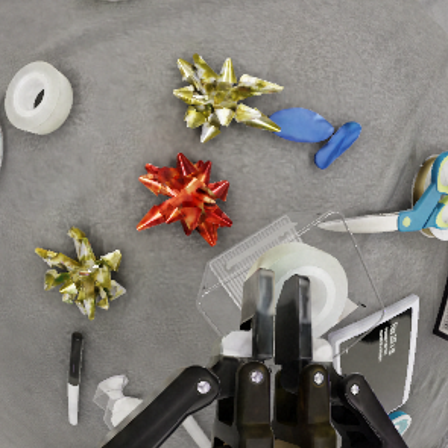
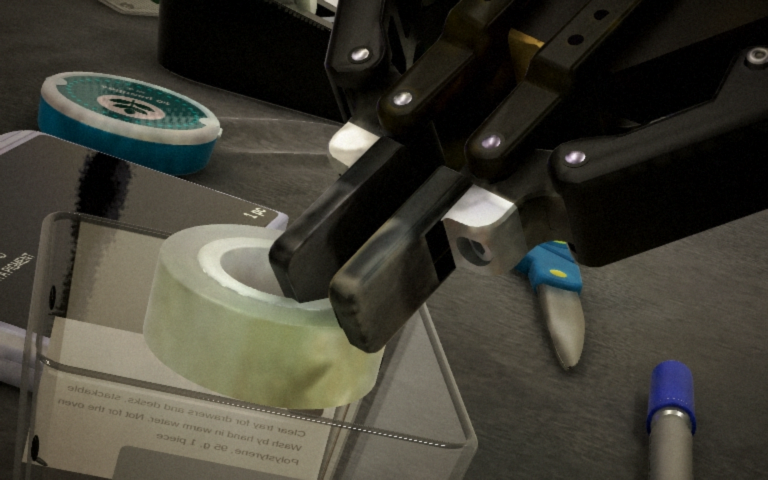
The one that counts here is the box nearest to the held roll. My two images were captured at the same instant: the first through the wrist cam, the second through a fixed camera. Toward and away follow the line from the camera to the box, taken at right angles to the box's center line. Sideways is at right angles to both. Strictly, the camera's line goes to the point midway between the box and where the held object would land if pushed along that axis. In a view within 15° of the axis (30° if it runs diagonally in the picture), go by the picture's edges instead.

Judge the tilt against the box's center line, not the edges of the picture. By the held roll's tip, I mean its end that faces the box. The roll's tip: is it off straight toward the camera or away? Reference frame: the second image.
Away, by 2.6°.
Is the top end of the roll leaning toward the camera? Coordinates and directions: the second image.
Yes
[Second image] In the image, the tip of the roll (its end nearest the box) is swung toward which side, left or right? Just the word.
right
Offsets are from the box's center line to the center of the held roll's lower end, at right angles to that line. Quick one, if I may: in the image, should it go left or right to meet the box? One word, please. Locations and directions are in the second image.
left
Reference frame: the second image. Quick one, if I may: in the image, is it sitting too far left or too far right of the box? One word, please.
right
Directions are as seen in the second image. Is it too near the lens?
Yes
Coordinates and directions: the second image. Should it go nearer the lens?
No
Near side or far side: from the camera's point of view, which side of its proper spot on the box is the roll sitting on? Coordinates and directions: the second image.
Near side
